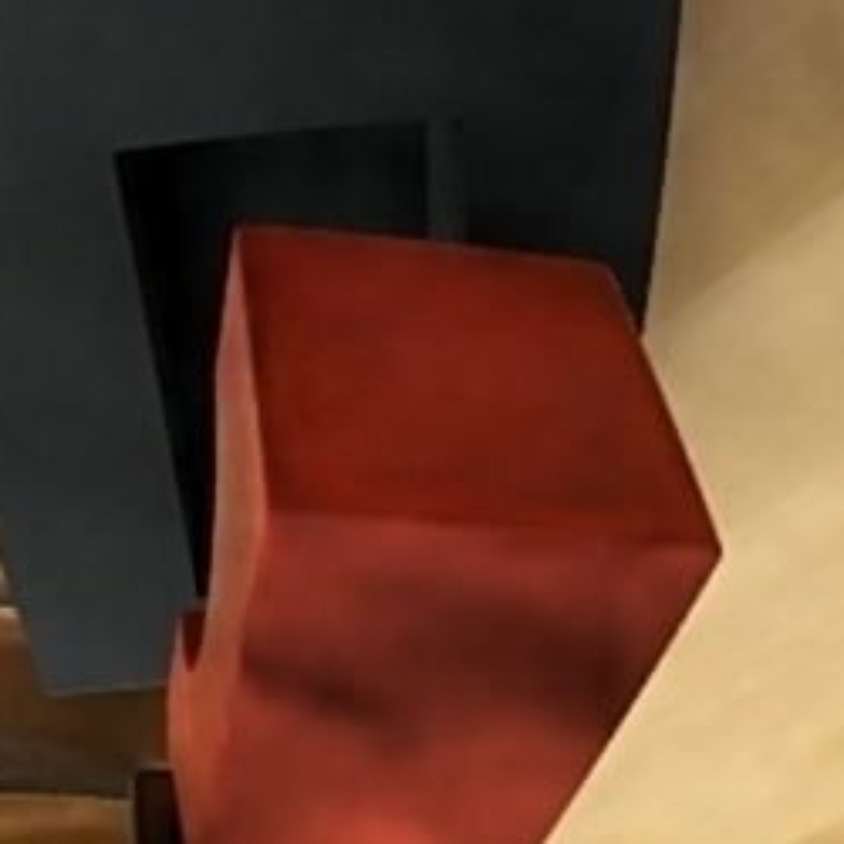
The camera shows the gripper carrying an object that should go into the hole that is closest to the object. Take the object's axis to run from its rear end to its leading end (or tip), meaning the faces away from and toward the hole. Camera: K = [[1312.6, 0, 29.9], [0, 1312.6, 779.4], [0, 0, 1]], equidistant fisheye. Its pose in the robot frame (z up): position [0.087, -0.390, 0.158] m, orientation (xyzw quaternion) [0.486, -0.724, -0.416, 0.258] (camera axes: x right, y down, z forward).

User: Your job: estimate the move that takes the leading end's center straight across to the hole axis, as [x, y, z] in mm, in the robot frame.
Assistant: [0.2, 2.8, 0.0]
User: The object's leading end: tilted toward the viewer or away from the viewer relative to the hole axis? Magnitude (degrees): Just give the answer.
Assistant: Away, 1°
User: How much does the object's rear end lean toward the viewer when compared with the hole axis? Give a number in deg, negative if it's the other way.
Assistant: 1
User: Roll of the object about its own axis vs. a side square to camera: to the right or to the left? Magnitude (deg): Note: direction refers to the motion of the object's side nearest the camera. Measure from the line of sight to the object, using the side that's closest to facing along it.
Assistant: Right, 17°
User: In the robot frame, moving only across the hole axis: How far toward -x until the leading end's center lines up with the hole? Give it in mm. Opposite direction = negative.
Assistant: 0
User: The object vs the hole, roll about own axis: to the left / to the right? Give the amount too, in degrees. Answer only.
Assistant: Right, 12°
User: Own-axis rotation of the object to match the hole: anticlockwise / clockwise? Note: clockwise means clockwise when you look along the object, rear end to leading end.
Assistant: Anticlockwise
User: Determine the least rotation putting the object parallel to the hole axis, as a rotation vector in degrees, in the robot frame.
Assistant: [0, -1, 0]
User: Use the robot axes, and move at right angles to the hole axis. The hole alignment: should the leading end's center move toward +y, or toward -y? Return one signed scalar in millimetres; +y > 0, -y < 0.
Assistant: 3
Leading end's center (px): [357, 510]
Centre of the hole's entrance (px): [312, 392]
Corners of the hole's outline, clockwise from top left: [111, 151], [465, 116], [451, 575], [197, 598]
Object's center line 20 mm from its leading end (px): [378, 651]
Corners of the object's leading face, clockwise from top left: [234, 219], [610, 261], [431, 709], [166, 696]
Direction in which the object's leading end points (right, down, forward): [0.04, -0.85, 0.53]
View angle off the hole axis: 42°
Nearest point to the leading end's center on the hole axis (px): [332, 514]
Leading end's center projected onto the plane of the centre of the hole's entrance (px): [335, 388]
